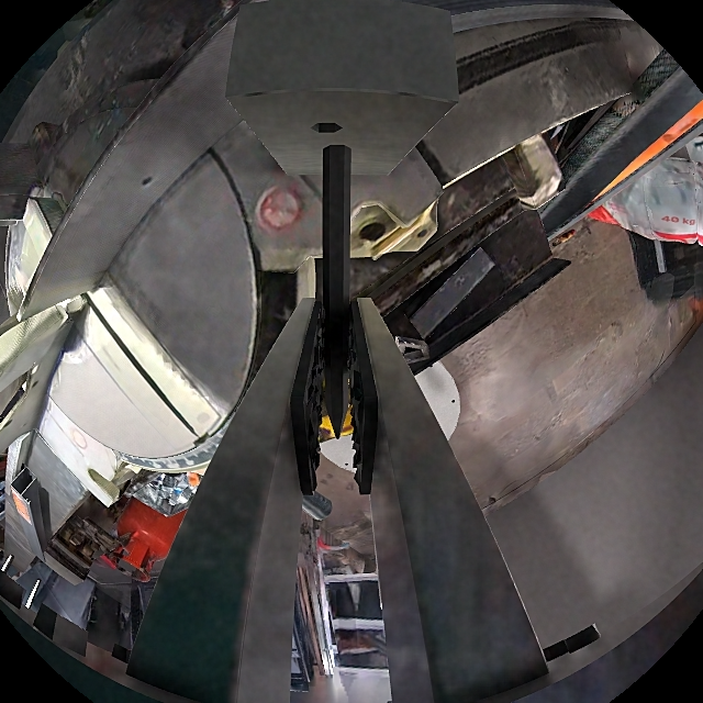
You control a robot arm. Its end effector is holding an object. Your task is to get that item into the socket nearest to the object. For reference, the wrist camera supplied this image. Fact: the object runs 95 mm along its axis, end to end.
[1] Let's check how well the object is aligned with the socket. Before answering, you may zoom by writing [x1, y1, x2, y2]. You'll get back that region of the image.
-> [290, 20, 510, 240]
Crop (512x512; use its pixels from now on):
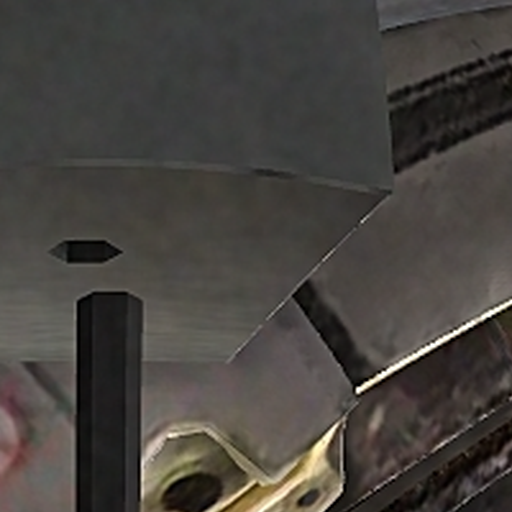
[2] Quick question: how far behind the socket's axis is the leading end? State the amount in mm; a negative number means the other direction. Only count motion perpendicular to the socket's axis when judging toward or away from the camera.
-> -9
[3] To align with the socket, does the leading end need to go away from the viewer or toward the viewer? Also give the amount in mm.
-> Away, 9 mm
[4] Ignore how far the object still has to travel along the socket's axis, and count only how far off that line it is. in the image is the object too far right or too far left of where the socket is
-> too far right
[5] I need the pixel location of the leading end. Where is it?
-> (109, 297)
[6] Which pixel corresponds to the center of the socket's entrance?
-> (84, 252)
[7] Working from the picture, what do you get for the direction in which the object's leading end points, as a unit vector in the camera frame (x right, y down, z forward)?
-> [0.01, -0.92, -0.39]
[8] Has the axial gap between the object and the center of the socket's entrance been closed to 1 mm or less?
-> No
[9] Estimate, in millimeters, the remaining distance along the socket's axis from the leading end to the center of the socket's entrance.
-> 10 mm
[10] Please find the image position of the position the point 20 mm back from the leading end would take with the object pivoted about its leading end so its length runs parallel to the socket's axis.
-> (107, 455)
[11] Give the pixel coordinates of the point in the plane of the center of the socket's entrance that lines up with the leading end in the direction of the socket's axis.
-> (111, 227)
